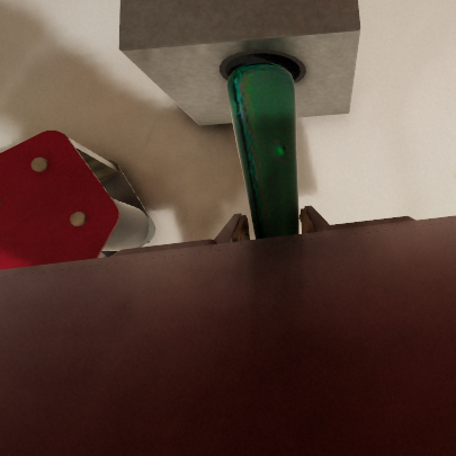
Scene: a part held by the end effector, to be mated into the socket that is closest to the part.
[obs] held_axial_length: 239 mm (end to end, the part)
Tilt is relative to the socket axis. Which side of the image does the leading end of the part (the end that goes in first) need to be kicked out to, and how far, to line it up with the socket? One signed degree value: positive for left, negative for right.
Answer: -3.5°

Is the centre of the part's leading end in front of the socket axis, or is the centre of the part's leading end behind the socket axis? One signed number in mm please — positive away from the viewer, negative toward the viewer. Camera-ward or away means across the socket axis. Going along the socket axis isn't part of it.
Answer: 2

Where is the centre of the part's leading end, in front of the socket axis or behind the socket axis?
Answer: behind
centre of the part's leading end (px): (260,74)
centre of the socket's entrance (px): (263,71)
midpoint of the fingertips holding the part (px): (276,234)

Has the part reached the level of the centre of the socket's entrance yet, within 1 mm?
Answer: yes
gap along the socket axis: 0 mm
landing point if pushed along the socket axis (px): (260,74)
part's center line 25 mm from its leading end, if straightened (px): (262,124)
